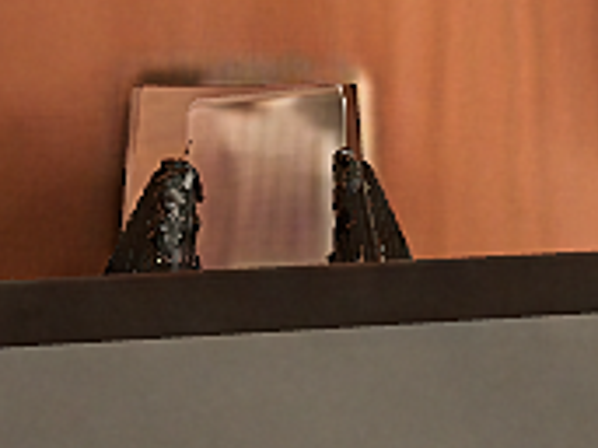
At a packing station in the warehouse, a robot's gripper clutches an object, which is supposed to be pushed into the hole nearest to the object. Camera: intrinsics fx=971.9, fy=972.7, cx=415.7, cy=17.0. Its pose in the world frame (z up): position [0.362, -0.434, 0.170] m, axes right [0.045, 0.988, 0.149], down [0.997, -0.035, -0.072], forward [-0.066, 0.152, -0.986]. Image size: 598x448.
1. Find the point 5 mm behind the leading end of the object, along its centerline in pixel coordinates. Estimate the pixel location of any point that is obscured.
x=264, y=213

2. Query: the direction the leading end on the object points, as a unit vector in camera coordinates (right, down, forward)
[-0.13, -0.11, 0.99]

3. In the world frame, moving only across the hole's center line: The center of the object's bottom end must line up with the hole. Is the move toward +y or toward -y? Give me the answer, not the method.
-y

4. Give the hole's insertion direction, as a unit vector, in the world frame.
[0.00, 0.00, -1.00]

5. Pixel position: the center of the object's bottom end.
x=265, y=203

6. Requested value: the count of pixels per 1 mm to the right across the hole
6.9

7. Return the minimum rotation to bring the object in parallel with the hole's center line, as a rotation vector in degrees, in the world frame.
[-1, -10, 0]

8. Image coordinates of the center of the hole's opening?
x=244, y=187

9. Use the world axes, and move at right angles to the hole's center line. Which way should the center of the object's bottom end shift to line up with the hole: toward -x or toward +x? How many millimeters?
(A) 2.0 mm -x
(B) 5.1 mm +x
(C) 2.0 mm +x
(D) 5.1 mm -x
A

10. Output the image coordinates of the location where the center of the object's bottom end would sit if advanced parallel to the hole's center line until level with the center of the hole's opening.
x=265, y=199

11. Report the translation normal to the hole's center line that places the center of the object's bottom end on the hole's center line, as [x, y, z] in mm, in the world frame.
[-2.0, -3.1, 0.0]

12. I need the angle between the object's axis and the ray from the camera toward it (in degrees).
16.8°
